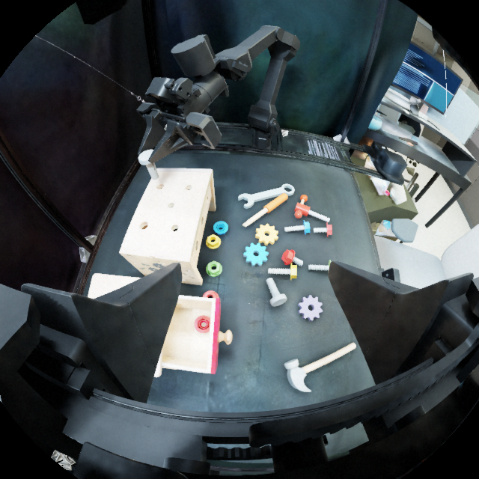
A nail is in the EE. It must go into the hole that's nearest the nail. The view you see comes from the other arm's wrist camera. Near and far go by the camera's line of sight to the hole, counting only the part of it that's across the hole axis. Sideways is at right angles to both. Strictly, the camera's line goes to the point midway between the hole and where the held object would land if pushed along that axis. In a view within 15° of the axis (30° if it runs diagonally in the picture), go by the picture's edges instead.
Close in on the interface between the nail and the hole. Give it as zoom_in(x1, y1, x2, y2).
zoom_in(100, 130, 200, 230)
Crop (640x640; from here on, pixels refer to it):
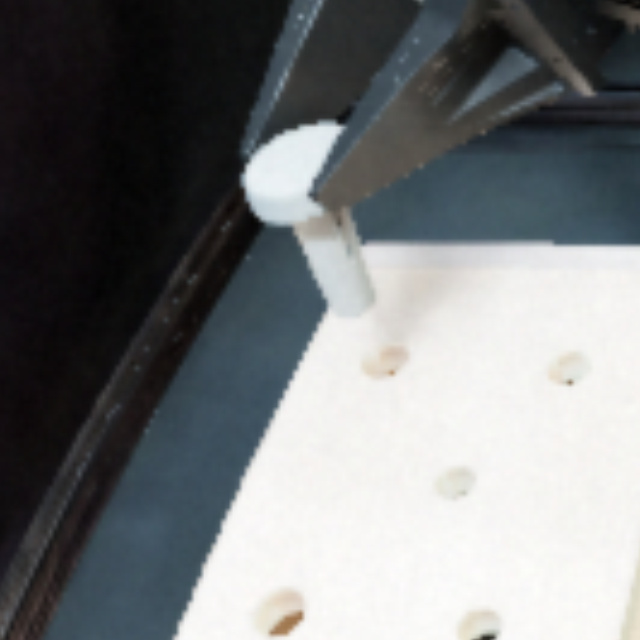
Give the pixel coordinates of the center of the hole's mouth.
(385, 360)
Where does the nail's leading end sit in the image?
(354, 303)
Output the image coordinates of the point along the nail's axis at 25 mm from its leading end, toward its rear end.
(329, 240)
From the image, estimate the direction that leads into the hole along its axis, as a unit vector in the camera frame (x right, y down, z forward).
[-0.03, 0.50, 0.86]
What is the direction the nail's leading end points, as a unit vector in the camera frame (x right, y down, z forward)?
[-0.01, 0.50, 0.87]
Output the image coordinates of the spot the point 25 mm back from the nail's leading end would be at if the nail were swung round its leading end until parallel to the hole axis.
(331, 239)
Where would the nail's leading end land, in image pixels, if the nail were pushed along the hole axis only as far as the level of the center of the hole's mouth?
(376, 364)
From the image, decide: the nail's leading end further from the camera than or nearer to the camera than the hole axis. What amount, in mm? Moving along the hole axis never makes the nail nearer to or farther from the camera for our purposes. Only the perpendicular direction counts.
Can't tell exactly from this view: somewhere between 3.0 mm nearer and 7.0 mm further. I'd look again from closer, or from another side.
